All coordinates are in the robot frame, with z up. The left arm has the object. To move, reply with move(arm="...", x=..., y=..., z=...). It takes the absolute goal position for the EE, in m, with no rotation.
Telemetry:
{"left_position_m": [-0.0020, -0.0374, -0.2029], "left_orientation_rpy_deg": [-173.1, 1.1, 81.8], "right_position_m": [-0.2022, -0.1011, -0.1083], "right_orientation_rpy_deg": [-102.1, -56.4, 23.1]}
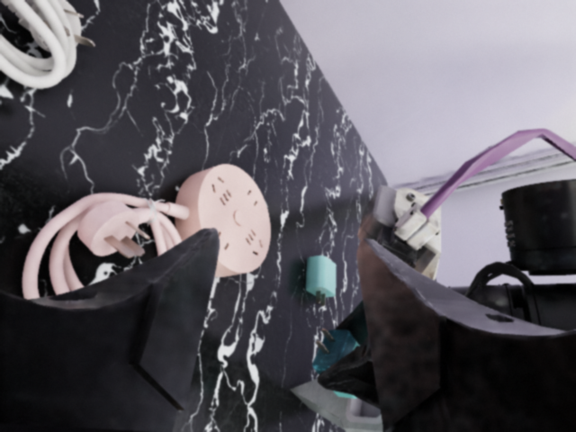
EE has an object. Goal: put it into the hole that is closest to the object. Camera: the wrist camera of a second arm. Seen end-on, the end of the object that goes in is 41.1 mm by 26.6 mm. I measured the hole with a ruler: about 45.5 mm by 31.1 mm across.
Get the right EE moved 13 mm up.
move(arm="right", x=-0.2022, y=-0.1011, z=-0.0953)
